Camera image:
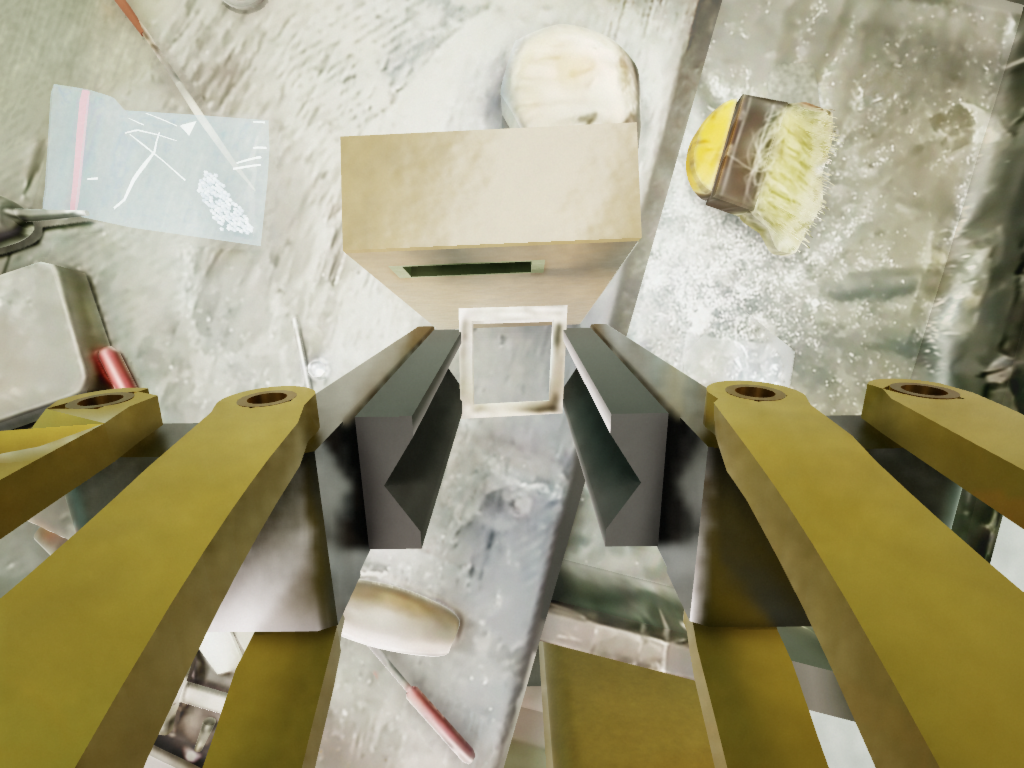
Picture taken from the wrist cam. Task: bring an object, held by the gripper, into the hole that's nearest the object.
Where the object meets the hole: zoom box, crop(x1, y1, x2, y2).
crop(330, 150, 700, 520)
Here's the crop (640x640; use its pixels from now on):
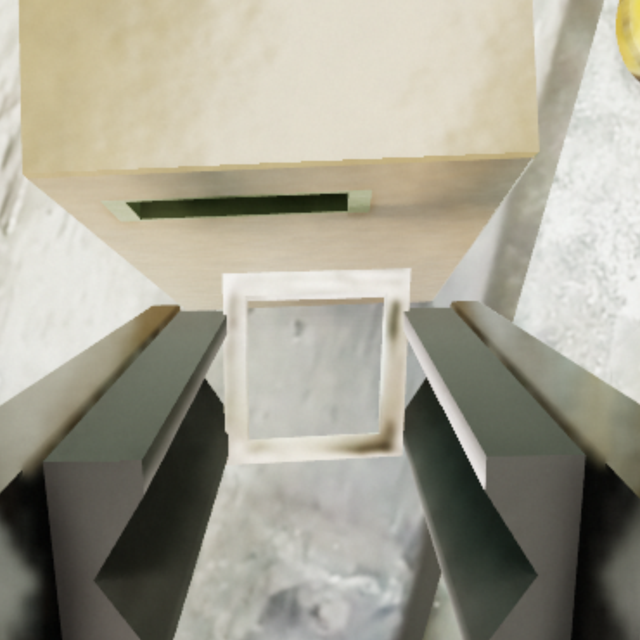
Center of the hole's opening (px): (240, 206)
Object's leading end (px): (316, 274)
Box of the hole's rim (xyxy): [124, 192, 348, 219]
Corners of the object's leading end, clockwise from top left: (222, 273), (410, 268), (406, 274), (226, 279)
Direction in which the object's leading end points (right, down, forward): [-0.03, -1.00, 0.00]
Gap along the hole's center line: 9.9 mm
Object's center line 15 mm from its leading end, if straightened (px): (319, 373)
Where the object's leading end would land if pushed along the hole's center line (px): (314, 209)
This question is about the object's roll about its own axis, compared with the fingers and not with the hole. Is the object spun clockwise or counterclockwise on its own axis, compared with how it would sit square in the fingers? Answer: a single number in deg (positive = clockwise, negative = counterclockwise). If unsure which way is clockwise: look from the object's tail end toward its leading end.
0.9
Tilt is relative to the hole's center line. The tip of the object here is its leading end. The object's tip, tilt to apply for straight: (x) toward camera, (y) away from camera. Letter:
y
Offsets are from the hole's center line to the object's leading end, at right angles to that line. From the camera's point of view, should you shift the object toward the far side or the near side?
The near side
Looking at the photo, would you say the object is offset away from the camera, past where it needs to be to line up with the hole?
Yes
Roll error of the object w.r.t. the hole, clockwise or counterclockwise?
Clockwise
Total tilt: 1.8 degrees
